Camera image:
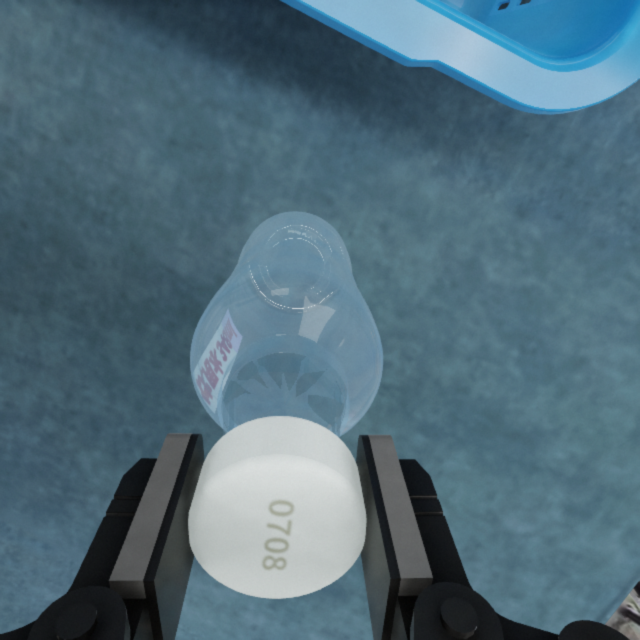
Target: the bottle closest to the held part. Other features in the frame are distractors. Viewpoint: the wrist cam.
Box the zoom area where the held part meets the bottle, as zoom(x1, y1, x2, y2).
zoom(60, 300, 370, 610)
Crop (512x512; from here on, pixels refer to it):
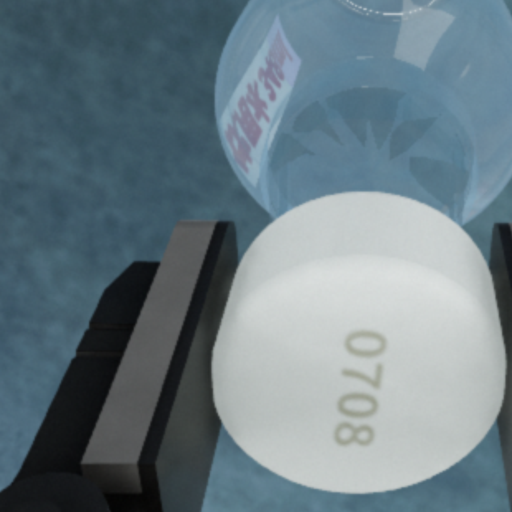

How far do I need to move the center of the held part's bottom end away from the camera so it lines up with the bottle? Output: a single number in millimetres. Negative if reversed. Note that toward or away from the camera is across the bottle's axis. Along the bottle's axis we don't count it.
-8.8

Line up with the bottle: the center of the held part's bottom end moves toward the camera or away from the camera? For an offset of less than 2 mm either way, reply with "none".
toward

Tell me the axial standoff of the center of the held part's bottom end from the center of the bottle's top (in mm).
9.4

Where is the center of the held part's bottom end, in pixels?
[364, 298]

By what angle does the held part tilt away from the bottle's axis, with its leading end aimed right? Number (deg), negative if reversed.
-1

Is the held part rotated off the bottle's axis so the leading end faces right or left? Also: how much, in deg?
1° left

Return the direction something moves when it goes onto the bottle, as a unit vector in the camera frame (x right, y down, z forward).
[-0.03, -0.34, 0.94]

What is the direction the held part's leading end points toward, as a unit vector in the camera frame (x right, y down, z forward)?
[-0.04, -0.35, 0.94]

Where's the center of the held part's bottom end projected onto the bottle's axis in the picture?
[363, 244]

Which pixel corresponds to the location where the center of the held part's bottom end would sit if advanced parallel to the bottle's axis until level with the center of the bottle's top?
[367, 257]

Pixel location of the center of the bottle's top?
[367, 206]
